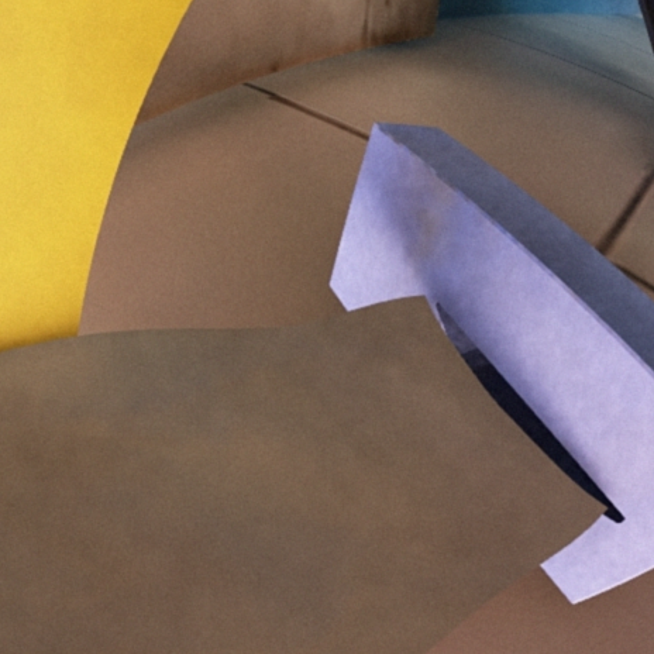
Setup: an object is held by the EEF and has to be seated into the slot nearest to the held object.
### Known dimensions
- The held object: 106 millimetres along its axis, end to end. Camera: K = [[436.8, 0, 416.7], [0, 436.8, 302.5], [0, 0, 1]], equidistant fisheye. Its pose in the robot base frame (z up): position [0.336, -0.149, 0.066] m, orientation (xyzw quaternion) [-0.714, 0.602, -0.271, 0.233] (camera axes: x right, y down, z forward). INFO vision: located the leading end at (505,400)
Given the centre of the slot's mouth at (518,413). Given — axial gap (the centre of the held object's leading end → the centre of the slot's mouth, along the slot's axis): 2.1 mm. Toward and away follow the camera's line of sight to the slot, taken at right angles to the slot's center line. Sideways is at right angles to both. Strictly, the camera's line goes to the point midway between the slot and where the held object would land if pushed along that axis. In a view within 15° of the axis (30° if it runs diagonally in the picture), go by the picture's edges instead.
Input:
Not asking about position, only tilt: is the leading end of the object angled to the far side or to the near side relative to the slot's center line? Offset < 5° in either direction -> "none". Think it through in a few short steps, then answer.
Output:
If it were straight, the object would be seen about 46° from end-on
It's seen about 39° from end-on
Its back end leans 46 - 39 = 7° to the near side, so its leading end points to the far side
So: Far side
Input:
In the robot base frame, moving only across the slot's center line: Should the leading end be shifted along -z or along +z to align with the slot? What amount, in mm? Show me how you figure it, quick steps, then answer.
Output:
Move toward the bottom of the picture ≈ 3.5 mm, along [-0.76, -0.58, -0.28]
Move to the far side ≈ 0.7 mm, along [0.05, 0.37, -0.93]
z: 3.5 × -0.28 + 0.7 × -0.93 = -1.6 mm
So: 1.6 mm -z
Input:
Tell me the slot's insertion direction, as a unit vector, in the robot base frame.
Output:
[0.64, -0.72, -0.25]
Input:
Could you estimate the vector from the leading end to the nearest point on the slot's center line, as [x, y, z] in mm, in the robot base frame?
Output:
[-2.6, -1.8, -1.6]
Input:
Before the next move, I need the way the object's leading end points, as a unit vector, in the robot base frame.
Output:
[0.60, -0.70, -0.38]
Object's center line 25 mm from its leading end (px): (408,437)
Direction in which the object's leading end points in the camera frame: [0.73, -0.07, 0.68]
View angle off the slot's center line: 45°
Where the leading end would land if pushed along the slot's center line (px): (512,396)
